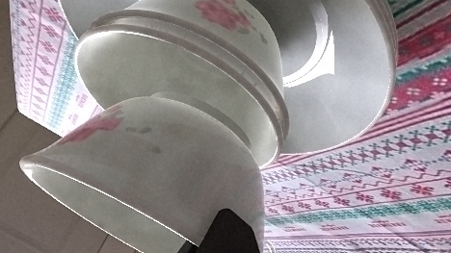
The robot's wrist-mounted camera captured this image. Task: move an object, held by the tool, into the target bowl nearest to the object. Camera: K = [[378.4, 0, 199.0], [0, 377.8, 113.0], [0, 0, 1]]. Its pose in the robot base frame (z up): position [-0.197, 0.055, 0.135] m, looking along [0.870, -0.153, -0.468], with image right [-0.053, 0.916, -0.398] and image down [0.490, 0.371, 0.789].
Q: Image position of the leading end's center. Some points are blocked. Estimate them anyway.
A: (197, 129)
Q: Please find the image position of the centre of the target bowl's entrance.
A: (172, 112)
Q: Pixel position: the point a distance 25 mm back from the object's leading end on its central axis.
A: (172, 175)
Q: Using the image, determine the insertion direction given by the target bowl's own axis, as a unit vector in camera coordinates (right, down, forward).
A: [0.40, -0.79, 0.47]
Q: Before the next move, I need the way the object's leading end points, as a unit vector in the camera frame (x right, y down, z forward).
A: [0.44, -0.78, 0.45]
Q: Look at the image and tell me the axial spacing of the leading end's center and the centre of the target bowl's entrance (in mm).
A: 4
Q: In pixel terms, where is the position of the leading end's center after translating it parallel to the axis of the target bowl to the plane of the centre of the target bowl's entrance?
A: (201, 122)
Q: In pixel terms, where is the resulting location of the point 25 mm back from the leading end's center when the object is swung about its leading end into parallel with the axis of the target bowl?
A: (175, 175)
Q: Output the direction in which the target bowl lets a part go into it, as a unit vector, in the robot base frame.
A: [0.00, 0.00, -1.00]
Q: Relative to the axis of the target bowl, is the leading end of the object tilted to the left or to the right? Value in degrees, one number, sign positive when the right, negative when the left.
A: +2
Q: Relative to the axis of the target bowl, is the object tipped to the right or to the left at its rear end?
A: left
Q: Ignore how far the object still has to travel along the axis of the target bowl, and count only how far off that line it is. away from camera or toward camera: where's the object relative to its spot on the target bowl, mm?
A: toward camera, 5 mm
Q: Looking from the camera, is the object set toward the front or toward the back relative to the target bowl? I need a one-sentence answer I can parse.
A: It is set toward the front.
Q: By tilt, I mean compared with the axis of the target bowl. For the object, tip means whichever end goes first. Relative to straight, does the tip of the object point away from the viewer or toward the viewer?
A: toward
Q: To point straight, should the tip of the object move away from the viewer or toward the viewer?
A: away
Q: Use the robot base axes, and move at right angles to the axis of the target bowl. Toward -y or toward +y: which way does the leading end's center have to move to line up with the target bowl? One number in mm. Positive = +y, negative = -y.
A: -15
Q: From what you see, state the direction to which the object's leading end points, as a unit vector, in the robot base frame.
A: [-0.02, 0.05, -1.00]
